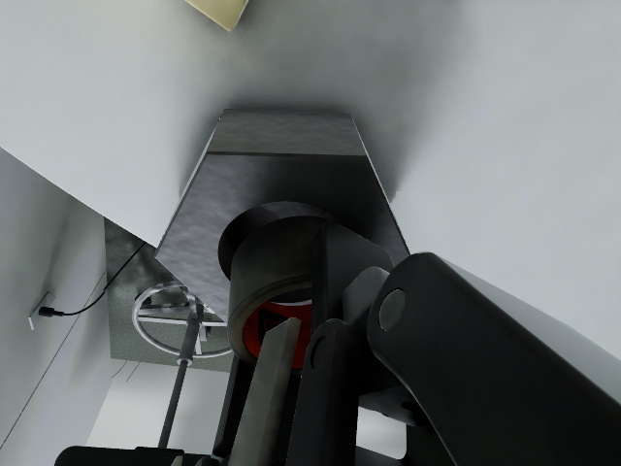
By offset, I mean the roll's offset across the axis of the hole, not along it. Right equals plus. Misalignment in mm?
4.4 mm
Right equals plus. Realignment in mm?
-4.4 mm
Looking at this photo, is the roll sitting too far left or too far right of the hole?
It's sitting too far right.
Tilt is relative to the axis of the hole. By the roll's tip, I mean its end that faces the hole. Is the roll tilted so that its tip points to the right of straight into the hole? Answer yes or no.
no
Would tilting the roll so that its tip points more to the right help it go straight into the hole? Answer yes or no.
yes
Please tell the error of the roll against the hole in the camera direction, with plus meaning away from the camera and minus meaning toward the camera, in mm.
+2.8 mm
